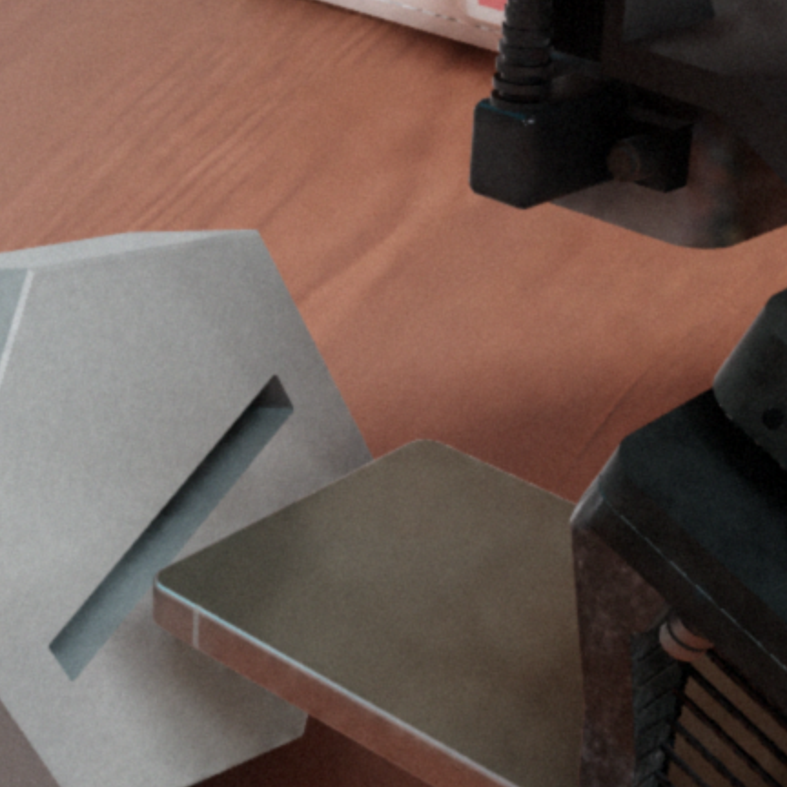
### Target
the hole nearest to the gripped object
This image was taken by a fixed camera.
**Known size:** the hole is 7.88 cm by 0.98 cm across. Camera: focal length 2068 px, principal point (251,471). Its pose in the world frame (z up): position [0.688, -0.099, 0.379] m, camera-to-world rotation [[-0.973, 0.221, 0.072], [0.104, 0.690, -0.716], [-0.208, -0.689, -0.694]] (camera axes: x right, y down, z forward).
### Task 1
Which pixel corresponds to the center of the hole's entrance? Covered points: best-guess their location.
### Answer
(178,521)
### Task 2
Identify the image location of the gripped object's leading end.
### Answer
(290,520)
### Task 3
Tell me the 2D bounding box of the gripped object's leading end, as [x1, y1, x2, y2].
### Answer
[146, 435, 419, 615]
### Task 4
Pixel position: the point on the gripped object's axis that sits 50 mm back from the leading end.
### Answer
(503,629)
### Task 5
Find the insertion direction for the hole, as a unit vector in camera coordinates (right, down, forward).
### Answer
[-0.74, -0.06, 0.67]
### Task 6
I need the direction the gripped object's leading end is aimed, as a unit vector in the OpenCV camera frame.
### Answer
[-0.72, -0.36, 0.59]
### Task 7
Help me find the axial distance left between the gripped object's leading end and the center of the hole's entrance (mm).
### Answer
26.1 mm
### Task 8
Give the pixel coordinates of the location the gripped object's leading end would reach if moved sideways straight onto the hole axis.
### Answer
(278,531)
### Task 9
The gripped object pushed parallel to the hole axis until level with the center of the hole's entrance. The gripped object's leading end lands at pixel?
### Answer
(190,509)
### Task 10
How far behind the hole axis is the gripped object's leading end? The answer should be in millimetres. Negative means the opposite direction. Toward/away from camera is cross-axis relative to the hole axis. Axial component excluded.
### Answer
+3.0
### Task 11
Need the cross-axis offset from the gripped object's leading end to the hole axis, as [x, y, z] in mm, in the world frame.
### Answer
[2.5, 2.9, 0.6]
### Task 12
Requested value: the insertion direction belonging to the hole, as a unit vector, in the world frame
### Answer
[0.75, -0.60, -0.27]
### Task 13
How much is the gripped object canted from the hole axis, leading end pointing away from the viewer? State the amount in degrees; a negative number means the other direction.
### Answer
-5.0
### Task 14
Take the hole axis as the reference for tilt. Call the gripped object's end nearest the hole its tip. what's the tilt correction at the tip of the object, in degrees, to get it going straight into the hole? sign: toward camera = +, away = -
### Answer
-5.0°
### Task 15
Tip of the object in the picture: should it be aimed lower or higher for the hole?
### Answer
lower
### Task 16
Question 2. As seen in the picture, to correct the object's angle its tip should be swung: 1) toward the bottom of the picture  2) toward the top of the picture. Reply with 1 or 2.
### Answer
1
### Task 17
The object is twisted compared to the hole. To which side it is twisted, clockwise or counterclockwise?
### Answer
Clockwise
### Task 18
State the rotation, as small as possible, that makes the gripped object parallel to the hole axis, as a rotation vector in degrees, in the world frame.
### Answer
[12, 10, 9]
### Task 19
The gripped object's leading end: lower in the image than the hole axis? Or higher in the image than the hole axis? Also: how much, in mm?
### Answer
higher, 2.4 mm
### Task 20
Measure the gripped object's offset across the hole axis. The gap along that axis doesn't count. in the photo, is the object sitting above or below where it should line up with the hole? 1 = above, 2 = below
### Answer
1
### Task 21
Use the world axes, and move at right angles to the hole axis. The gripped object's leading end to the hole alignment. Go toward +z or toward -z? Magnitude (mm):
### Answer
+z, 0.6 mm
